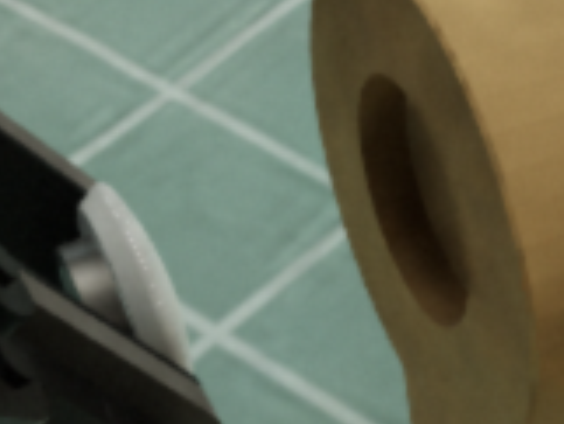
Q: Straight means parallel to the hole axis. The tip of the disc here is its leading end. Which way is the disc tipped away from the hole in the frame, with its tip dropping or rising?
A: rising

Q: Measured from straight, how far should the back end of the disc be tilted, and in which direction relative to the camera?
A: 5°, toward the camera

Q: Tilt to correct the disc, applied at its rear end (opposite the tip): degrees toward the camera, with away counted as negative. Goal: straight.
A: 5°

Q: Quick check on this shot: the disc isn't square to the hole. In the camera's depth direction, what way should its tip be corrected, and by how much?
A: Away from the camera, 5°

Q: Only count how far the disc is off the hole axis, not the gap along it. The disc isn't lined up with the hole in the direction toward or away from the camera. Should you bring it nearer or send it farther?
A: Nearer

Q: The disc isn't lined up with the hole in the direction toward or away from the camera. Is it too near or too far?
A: Too far

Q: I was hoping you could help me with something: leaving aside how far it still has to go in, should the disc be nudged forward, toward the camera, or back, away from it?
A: forward

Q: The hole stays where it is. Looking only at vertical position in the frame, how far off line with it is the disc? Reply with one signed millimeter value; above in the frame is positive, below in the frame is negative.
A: -1.3 mm

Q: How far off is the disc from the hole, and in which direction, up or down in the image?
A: 1.3 mm down

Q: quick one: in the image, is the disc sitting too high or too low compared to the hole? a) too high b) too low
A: b
